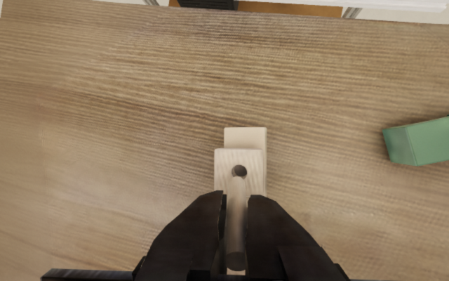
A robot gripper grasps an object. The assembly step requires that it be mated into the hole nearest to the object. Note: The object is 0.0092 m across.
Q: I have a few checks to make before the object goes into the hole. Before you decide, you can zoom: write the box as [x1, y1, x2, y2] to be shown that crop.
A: [190, 130, 290, 230]
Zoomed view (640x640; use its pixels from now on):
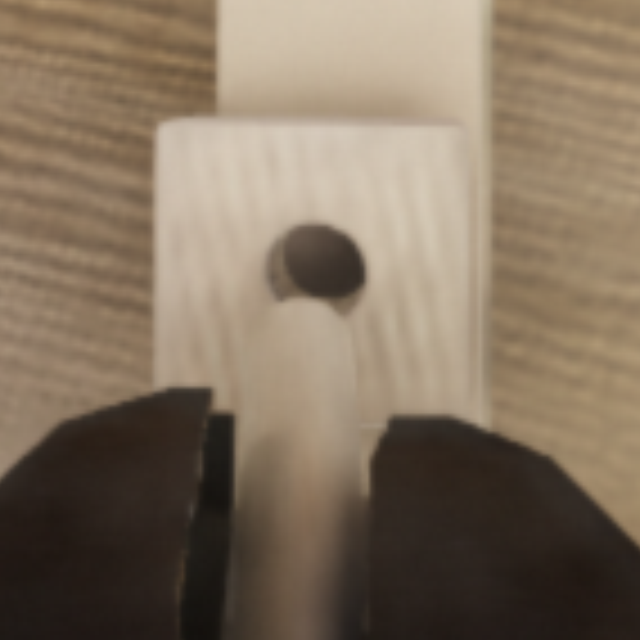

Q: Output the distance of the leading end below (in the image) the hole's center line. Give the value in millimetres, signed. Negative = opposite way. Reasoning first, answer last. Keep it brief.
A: Leading end at (299, 342), hole at (314, 274)
Gap along the axis ≈ 9.8 mm
Pushed straight in, it lands at (311, 320)
Its miss has a component of 46.7 px toward the bottom of the picture
Scale that way ≈ 10.49 px/mm
Offset = 46.7 / 10.49 = 4.5 mm
So: +4.5

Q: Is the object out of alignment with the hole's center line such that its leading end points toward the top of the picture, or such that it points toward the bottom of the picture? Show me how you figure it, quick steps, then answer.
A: Leading end at (299, 342)
30 mm back along its center line: (301, 595)
If it were straight, that would be at (247, 441)
The difference has a component of 162.9 px toward the bottom of the picture
At about 15.46 px/mm, that's 162.9 / 15.46 = 10.5 mm
Its tail end leans asin(10.5 / 30) = 20° that way, so its leading end points toward the top of the picture
So: Up

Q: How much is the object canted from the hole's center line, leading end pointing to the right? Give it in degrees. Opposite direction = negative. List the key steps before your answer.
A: Leading end at (299, 342)
30 mm back along its center line: (301, 595)
If it were straight, that would be at (247, 441)
The difference has a component of 50.2 px to the right
At about 15.35 px/mm, that's 50.2 / 15.35 = 3.3 mm
Its tail end leans asin(3.3 / 30) = 6° that way, so its leading end points to the left
So: -6

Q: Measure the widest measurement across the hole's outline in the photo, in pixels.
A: 103 px

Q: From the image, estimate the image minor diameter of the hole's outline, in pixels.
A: 99 px

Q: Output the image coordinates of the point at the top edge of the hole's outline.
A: (314, 223)

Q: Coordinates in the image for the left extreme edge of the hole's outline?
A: (264, 272)

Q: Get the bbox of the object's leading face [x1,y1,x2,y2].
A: [247, 296, 352, 387]

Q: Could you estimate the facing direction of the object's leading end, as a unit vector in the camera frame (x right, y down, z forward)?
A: [0.06, -0.35, 0.94]

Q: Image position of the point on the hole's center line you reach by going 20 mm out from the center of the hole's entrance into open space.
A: (289, 313)
